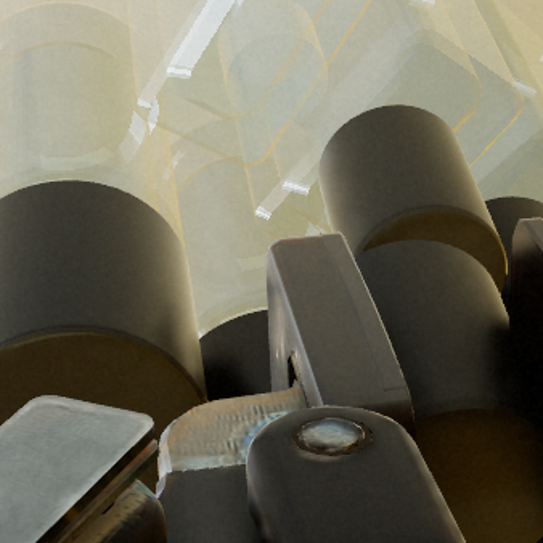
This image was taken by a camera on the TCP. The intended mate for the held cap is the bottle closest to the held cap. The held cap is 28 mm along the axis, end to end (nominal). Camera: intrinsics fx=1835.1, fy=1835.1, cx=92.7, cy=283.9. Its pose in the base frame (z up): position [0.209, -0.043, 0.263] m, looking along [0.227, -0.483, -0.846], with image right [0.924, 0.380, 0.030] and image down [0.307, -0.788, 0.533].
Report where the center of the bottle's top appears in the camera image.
(277, 80)

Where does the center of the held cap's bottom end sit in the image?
(404, 322)

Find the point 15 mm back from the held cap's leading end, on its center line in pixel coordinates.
(433, 411)

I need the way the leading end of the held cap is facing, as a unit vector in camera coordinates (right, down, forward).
[-0.04, -0.54, 0.84]

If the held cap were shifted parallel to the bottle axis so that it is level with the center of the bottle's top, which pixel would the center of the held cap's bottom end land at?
(335, 101)

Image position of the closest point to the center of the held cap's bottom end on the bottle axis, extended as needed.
(334, 298)

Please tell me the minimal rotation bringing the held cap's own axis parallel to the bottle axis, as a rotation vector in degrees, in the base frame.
[0, 0, 0]

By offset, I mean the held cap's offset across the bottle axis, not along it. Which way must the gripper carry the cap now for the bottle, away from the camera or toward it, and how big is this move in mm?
Toward the camera, 5.0 mm.

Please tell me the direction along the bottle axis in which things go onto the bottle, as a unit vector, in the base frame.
[0.00, 0.00, -1.00]

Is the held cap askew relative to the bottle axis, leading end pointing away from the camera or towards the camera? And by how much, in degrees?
0°
